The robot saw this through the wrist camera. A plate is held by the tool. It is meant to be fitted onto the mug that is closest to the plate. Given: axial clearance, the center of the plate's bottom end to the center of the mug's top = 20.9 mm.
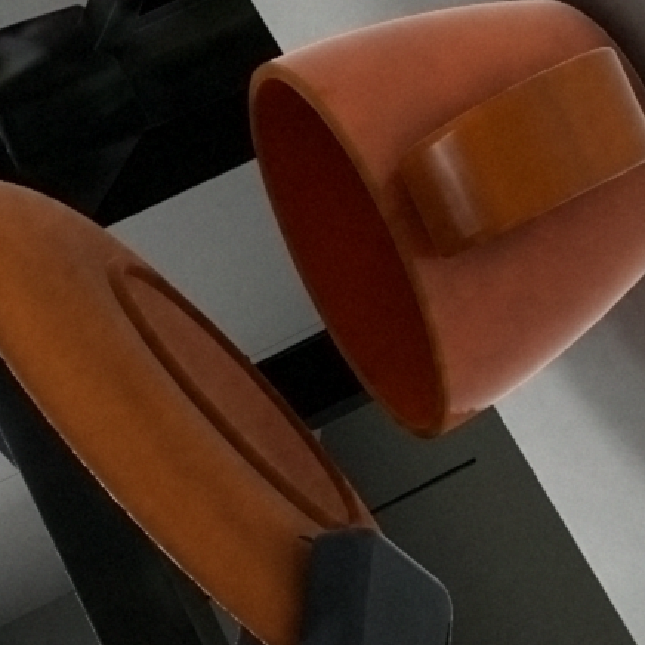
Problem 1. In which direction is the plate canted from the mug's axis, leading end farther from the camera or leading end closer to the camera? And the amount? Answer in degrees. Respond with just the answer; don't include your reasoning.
15° closer
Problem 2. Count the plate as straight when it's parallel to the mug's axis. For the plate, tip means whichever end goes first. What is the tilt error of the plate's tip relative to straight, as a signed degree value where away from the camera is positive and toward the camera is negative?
-15°
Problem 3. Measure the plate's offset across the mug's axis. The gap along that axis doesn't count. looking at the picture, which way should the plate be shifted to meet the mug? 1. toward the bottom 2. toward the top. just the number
2
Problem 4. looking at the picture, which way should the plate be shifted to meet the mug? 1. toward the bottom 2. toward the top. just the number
2
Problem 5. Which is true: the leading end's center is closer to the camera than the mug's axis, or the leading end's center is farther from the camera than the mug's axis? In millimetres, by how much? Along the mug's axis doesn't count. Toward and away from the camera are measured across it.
3.0 mm closer
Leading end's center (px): [246, 391]
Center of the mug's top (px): [338, 261]
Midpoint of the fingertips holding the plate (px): [357, 565]
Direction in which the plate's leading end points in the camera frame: [0.73, -0.65, -0.21]
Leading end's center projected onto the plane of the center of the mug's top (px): [375, 326]
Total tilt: 22°
